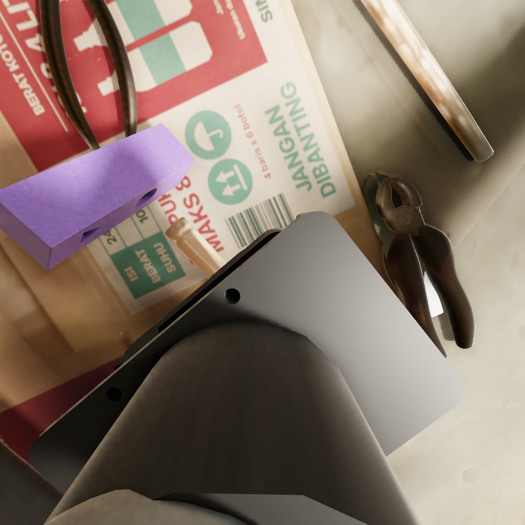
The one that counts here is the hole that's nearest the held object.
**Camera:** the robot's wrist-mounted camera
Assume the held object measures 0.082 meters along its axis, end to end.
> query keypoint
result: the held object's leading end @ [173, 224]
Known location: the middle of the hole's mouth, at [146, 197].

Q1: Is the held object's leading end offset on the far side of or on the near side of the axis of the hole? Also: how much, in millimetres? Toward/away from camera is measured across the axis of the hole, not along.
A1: Unclear from this view: probably between 6.0 mm to the near side and 4.0 mm to the far side. I'd look again from closer, or from another side.
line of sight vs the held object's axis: 84 degrees
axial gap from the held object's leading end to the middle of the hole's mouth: 21.4 mm
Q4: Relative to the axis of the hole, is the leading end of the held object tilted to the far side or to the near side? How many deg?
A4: 0 degrees
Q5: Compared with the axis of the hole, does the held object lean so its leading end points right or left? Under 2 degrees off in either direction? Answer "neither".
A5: neither
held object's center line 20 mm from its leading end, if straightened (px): [198, 250]
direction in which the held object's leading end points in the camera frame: [-0.67, -0.72, -0.20]
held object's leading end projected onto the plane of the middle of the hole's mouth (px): [145, 196]
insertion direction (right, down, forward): [-0.67, -0.72, -0.19]
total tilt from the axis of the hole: 0 degrees
